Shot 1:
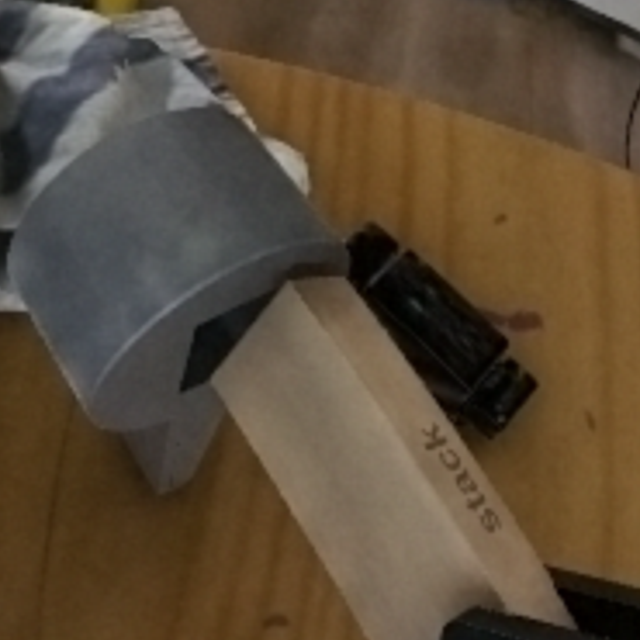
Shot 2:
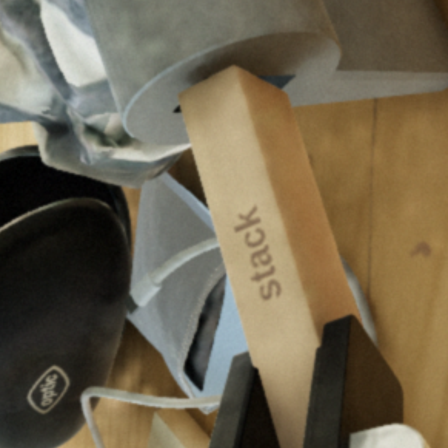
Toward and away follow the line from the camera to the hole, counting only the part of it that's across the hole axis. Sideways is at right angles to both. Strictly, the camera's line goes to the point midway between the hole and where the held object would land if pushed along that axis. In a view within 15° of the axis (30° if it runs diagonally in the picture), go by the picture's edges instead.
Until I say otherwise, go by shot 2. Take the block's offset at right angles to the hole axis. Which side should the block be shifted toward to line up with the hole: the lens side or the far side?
the far side

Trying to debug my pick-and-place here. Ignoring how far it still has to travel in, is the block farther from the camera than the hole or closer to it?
Closer

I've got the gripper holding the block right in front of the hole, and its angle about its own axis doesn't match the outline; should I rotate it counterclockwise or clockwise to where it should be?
Rotate it 27° counterclockwise.

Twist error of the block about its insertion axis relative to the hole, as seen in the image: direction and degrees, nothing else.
clockwise 27°

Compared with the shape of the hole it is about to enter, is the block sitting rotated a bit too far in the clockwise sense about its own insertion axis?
Yes

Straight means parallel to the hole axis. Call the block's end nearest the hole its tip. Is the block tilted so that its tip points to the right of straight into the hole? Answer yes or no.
yes
